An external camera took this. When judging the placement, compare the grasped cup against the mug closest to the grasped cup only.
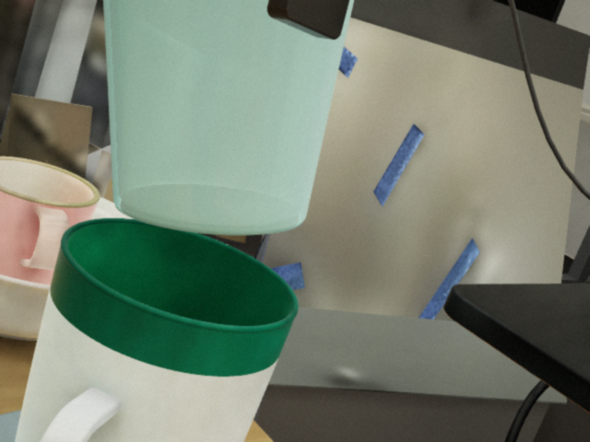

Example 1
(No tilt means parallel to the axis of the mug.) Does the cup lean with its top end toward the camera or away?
away
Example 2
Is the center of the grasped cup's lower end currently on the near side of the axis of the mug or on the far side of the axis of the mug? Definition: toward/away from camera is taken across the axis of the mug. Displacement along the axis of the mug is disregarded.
Far side
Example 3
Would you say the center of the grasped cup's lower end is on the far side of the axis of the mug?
Yes
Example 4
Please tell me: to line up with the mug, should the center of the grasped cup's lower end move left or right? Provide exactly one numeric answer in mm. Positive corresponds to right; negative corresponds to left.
-3
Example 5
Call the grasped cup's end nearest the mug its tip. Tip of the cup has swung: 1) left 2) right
2
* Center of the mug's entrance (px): [183, 268]
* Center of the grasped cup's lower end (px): [210, 212]
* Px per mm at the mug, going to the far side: 1.2
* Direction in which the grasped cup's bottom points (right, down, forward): [-0.10, 0.97, 0.23]
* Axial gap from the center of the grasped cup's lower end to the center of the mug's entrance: 17 mm
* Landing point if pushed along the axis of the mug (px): [194, 262]
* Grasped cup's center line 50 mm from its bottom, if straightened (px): [261, 56]
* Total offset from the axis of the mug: 8 mm
